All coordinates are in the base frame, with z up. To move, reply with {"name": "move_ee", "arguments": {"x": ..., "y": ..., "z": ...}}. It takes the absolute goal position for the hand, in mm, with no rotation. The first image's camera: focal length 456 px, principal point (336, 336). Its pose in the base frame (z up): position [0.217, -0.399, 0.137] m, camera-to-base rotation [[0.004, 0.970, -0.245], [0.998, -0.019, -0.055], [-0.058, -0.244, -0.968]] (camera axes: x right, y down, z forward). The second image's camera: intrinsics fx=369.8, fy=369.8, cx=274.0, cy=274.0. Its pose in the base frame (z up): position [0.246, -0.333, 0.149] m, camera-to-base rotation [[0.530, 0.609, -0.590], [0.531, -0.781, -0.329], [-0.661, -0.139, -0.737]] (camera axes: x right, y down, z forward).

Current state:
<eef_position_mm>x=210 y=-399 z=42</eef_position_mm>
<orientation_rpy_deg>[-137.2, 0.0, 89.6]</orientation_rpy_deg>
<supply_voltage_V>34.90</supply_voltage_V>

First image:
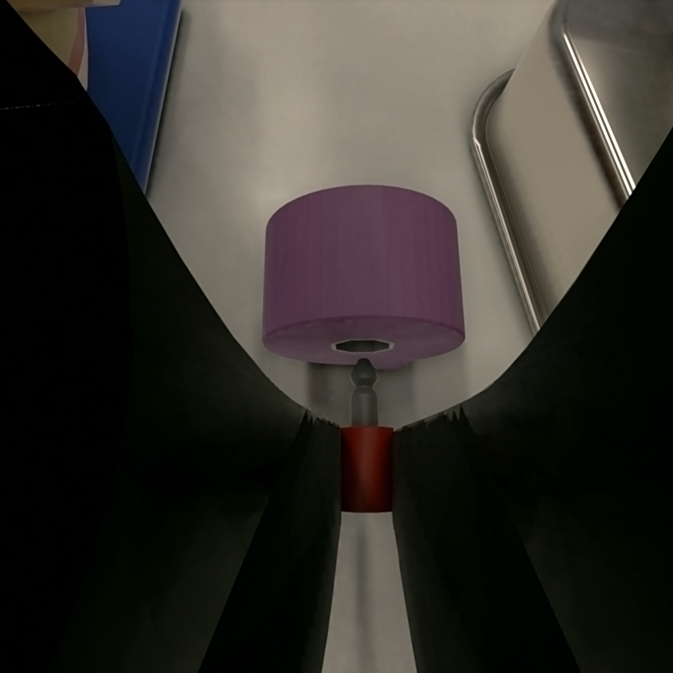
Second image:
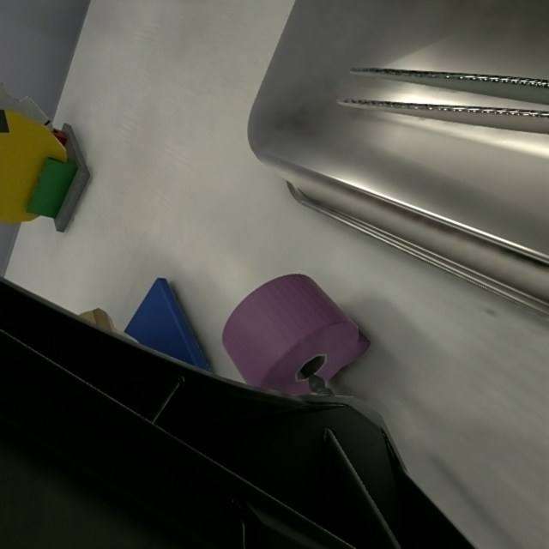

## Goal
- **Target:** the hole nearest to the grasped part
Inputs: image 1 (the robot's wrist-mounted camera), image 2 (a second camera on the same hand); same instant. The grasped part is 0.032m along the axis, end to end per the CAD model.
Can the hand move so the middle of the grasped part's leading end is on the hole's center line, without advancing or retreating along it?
{"name": "move_ee", "arguments": {"x": 210, "y": -399, "z": 38}}
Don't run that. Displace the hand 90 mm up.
{"name": "move_ee", "arguments": {"x": 210, "y": -399, "z": 132}}
